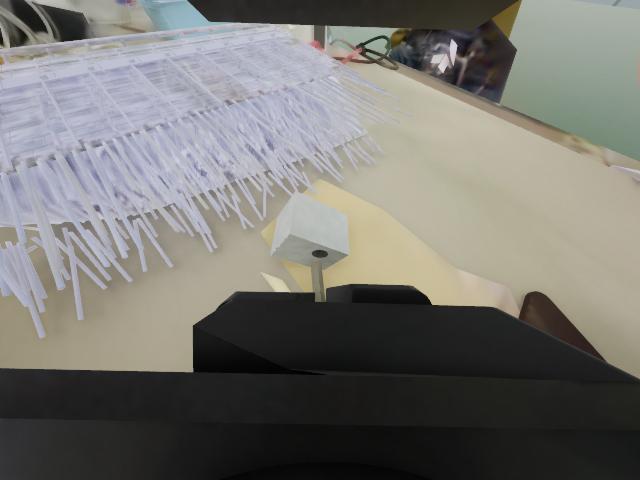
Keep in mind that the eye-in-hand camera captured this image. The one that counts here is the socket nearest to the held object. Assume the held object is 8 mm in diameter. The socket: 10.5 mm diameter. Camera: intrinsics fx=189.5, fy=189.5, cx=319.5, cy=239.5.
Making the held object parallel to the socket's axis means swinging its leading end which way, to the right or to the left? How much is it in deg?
7 deg right
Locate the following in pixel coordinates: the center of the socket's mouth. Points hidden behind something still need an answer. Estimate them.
[319, 253]
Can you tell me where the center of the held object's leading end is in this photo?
[315, 263]
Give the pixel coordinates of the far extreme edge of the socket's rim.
[319, 257]
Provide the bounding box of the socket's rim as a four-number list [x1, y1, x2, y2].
[312, 250, 327, 257]
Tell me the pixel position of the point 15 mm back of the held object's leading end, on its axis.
[317, 283]
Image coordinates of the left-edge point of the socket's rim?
[312, 253]
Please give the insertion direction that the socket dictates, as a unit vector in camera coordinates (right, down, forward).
[0.03, -0.84, 0.54]
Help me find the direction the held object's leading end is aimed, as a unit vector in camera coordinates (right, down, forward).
[-0.09, -0.84, 0.54]
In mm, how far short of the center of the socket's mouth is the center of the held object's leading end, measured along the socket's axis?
6.3 mm
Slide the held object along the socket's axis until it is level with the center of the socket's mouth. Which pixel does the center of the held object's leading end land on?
[316, 255]
